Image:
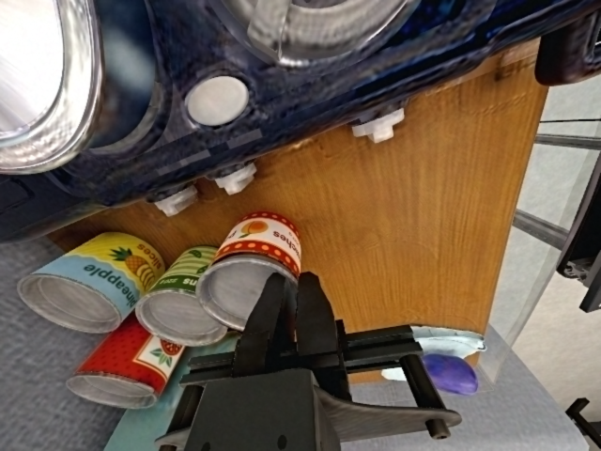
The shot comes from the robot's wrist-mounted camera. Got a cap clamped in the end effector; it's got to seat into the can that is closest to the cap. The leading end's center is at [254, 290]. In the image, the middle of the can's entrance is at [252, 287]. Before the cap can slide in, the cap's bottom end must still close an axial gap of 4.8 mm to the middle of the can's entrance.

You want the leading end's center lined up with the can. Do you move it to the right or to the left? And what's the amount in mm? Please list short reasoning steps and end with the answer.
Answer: Leading end at [254, 290], can at [252, 287]
Gap along the axis ≈ 4.8 mm
Pushed straight in, it lands at [255, 284]
Its miss has a component of 2.0 px to the right
Scale that way ≈ 1.47 px/mm
Offset = 2.0 / 1.47 = 1.4 mm
Answer: left, 1.4 mm
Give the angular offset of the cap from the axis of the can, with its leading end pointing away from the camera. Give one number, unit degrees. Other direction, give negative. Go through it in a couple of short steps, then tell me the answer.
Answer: If it were straight, the cap would be seen about 51° from end-on
It's seen about 50° from end-on
Its back end leans 51 - 50 = 1° nearer to the camera, so its leading end points further from the camera
Answer: 1
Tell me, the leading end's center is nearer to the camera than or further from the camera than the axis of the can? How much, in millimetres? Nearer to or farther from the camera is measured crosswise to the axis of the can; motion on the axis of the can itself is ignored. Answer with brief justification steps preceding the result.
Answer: Leading end at [254, 290], can at [252, 287]
Gap along the axis ≈ 4.8 mm
Pushed straight in, it lands at [255, 284]
Its miss has a component of 3.7 px nearer to the camera
Scale that way ≈ 1.01 px/mm
Offset = 3.7 / 1.01 = 3.7 mm
Answer: nearer, 3.7 mm
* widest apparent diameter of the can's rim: 93 px
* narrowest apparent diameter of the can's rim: 63 px
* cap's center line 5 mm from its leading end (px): [252, 296]
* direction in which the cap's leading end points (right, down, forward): [0.01, -0.49, 0.87]
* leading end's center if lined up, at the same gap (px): [251, 293]
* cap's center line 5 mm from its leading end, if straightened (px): [252, 296]
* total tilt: 0°
